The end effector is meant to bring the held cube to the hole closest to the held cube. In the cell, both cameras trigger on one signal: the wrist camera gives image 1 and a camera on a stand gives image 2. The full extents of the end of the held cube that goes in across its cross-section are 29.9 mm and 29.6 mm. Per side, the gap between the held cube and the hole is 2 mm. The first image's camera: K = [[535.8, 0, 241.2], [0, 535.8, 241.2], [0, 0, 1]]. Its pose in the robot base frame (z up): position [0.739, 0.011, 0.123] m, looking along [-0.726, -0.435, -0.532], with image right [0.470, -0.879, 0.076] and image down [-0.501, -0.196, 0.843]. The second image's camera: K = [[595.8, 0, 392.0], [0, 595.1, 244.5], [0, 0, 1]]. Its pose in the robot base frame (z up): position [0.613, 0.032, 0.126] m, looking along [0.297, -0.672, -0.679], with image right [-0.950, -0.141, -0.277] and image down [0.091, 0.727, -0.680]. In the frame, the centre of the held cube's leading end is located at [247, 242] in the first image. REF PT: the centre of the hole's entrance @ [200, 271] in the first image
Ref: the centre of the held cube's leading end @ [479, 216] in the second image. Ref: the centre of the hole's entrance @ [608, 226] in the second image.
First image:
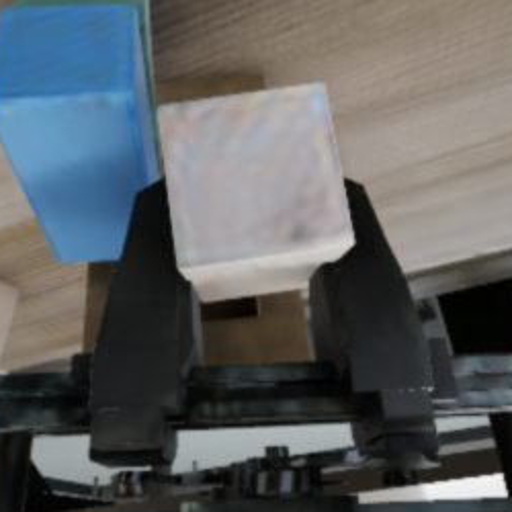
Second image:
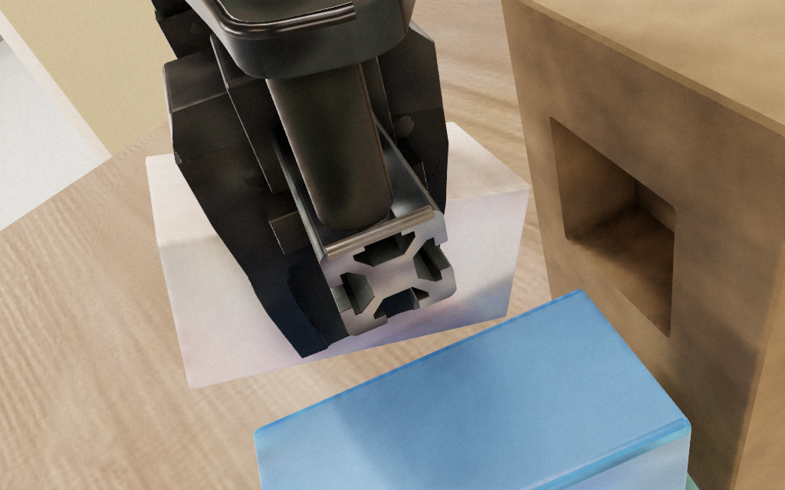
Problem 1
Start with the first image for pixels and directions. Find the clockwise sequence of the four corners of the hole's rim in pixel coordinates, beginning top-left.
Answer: [145, 232], [249, 221], [260, 316], [145, 328]
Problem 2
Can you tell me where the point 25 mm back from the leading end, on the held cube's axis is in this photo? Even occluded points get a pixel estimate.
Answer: [245, 222]
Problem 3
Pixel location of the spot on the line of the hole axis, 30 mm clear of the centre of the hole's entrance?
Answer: [187, 216]
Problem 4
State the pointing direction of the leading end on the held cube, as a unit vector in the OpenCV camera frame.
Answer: [0.02, 0.19, 0.98]
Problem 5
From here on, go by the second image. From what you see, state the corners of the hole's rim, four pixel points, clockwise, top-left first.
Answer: [549, 114], [675, 207], [669, 340], [565, 238]
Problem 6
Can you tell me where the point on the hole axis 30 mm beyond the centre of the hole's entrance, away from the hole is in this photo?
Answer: [468, 298]
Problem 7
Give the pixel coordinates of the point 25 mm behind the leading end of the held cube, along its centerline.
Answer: [362, 238]
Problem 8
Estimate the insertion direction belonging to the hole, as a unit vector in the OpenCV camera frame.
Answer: [0.89, -0.45, 0.08]
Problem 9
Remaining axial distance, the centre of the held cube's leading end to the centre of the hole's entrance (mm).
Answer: 19 mm
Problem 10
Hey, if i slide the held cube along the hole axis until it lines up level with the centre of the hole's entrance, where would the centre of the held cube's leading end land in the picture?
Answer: [562, 175]
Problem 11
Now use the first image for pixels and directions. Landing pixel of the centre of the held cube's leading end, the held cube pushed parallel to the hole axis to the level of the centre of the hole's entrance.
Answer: [249, 275]
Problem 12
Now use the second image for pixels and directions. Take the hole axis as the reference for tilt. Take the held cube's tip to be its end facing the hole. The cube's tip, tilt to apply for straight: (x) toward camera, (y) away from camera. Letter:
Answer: x
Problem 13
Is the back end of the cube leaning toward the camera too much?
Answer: Yes
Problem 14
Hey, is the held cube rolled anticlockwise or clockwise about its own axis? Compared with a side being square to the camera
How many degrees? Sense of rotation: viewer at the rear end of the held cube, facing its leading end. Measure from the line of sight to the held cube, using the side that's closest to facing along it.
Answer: 35° clockwise
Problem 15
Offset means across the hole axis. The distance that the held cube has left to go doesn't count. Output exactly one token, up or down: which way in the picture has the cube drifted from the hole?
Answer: up
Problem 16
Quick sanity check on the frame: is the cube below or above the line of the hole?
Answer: Above
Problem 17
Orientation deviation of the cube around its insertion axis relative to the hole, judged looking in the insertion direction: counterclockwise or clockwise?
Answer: counterclockwise
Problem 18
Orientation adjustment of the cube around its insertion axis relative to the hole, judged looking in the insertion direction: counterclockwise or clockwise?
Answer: clockwise
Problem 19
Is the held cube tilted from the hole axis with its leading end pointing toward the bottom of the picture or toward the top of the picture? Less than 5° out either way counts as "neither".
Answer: down
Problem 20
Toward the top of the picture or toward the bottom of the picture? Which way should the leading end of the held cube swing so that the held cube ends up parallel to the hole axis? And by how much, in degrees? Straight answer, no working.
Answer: 14° up
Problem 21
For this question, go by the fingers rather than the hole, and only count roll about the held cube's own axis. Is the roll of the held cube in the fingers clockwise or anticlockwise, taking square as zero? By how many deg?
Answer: 6° anticlockwise
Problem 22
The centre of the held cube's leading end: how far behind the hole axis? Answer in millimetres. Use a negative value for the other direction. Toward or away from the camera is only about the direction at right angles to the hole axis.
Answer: 8
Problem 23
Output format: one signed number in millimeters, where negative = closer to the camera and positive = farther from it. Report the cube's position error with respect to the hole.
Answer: 8
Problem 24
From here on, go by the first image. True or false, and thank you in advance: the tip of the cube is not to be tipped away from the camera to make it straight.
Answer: True
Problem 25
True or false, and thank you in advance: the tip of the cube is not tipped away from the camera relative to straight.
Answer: False
